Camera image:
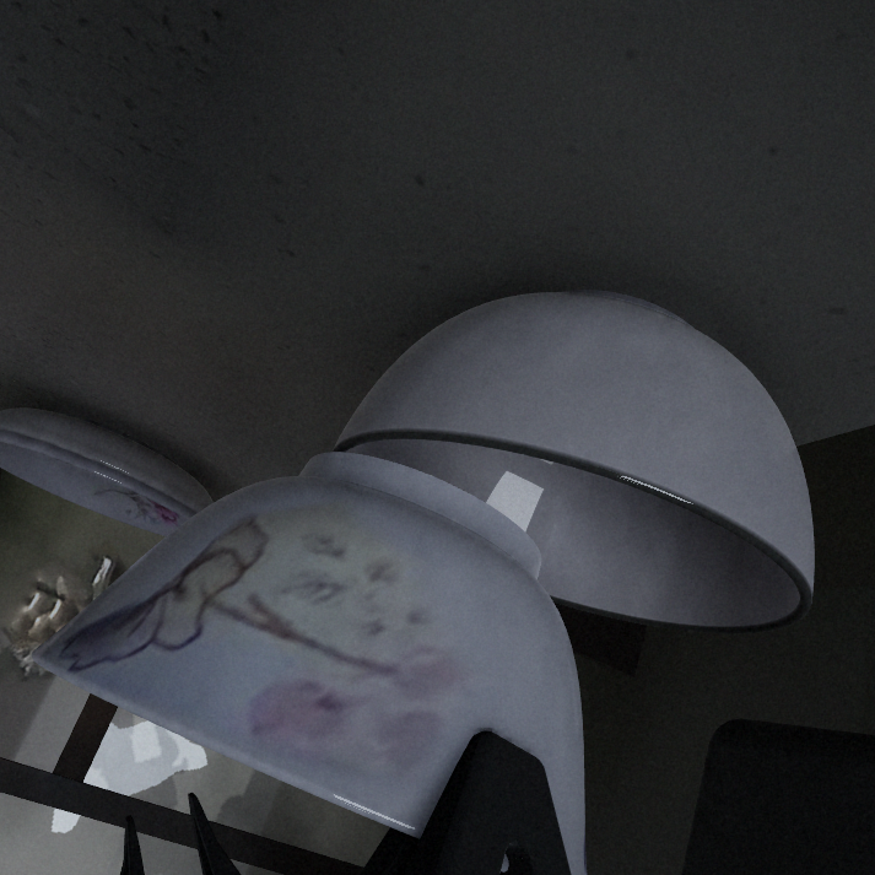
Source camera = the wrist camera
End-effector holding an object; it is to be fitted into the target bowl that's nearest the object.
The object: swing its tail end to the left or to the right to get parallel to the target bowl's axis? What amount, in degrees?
right, 3 deg
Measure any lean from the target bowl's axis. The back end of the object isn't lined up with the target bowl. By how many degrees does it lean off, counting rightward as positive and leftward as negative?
-3°
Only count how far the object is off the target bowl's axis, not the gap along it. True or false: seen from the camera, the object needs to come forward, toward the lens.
False
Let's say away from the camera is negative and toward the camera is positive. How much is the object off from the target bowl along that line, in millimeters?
+3.2 mm
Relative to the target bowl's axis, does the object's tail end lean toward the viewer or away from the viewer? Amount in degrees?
toward, 2 deg
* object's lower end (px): (423, 516)
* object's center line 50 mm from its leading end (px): (329, 730)
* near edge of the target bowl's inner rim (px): (603, 477)
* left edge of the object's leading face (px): (308, 470)
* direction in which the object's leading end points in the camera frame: [0.37, -0.85, 0.37]
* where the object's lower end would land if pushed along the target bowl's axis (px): (427, 504)
